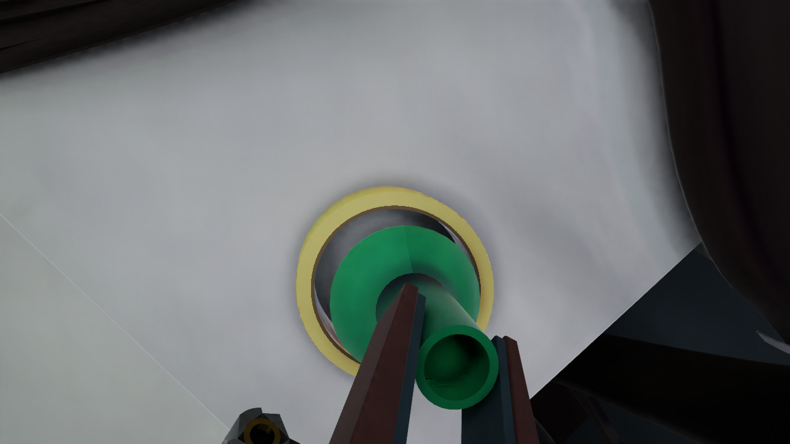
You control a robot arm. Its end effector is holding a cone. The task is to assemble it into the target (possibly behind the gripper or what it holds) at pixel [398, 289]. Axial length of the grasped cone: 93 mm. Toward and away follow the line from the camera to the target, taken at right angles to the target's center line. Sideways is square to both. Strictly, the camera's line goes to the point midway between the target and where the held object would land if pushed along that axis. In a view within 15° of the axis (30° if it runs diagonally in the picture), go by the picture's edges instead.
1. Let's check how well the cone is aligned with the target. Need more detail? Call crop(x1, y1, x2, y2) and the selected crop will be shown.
crop(250, 154, 540, 444)
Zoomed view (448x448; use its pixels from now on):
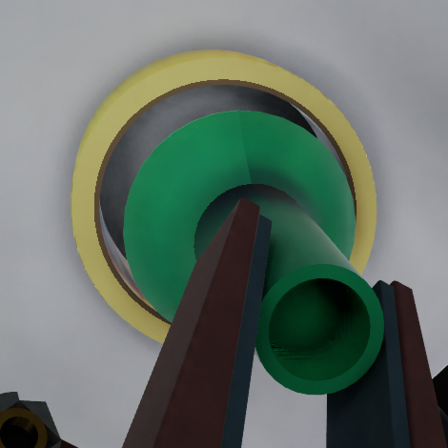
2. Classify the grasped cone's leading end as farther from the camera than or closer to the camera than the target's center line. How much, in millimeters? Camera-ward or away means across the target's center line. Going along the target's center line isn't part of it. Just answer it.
Farther, 5 mm
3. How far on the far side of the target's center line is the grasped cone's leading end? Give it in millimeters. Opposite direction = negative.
5
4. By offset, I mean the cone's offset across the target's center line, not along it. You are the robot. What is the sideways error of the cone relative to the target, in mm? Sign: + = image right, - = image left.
+1 mm
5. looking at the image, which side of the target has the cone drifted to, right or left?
right
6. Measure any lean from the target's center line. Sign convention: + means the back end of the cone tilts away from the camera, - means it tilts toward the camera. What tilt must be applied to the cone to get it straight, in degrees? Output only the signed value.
+2.0
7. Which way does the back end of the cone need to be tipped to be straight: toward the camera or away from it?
The back end needs to be tipped away from the camera.
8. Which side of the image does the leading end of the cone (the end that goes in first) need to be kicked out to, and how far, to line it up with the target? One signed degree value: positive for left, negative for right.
-1.6°
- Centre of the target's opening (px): (229, 209)
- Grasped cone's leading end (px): (240, 225)
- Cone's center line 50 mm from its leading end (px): (271, 271)
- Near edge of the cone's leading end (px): (186, 123)
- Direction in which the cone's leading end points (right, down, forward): [-0.12, -0.04, 0.99]
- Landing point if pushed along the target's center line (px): (237, 221)
